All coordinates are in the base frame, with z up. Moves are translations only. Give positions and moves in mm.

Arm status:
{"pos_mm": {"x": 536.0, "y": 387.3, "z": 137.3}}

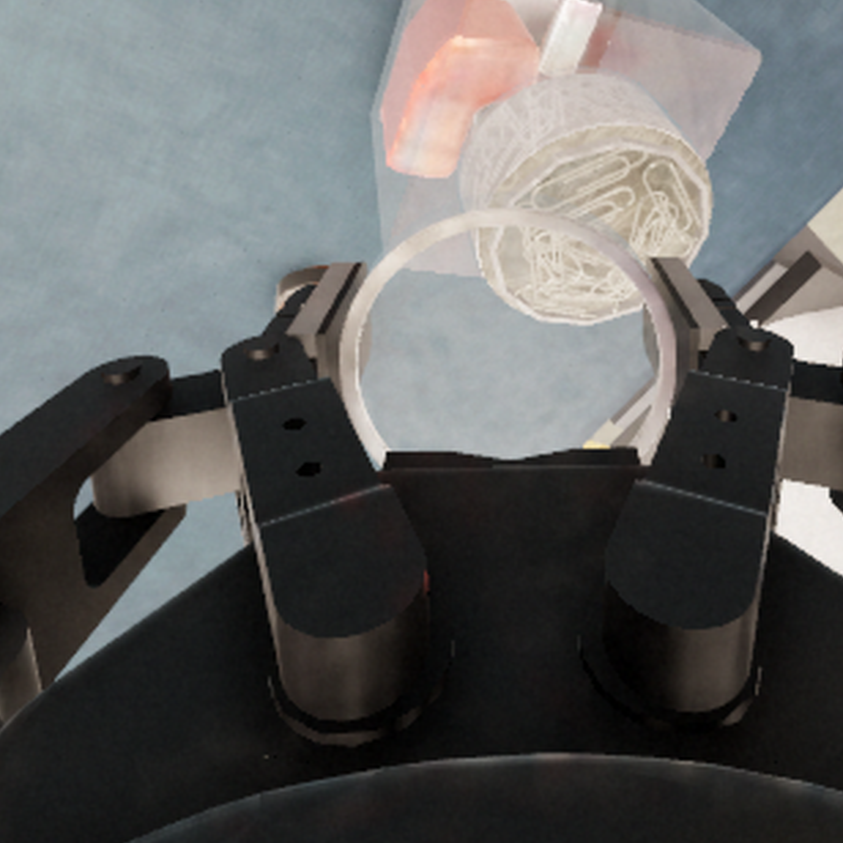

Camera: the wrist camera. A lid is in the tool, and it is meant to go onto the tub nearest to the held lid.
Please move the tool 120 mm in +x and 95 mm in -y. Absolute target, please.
{"x": 656.0, "y": 292.3, "z": 137.3}
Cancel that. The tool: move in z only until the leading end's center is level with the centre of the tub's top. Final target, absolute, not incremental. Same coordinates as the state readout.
{"x": 536.0, "y": 387.3, "z": 110.5}
